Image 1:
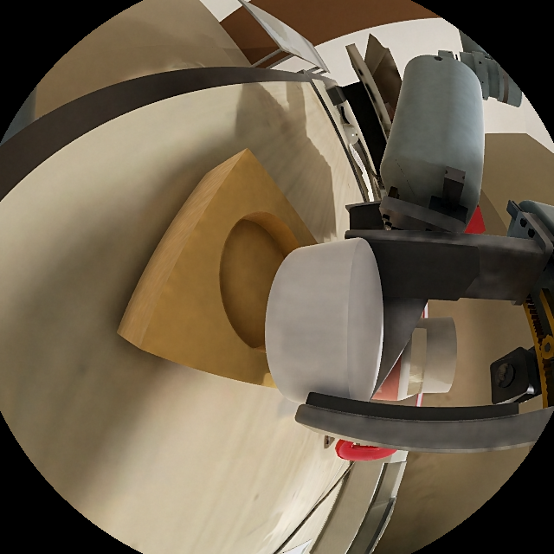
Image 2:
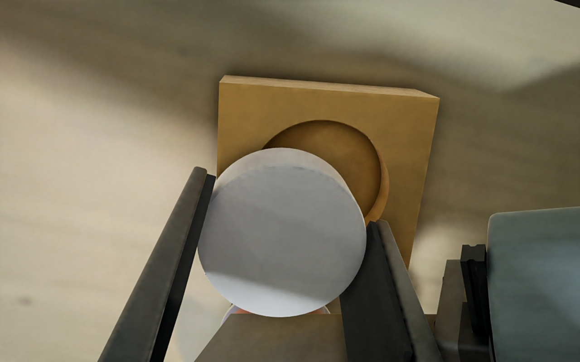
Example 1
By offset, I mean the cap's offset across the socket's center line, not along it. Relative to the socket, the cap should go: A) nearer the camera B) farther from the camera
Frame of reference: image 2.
A
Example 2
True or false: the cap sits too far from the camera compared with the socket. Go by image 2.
True
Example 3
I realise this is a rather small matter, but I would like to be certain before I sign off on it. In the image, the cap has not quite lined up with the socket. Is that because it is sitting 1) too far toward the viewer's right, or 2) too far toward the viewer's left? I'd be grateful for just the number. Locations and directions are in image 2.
2
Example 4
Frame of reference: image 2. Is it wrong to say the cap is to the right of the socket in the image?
Yes
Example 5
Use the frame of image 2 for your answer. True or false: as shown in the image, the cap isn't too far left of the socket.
False
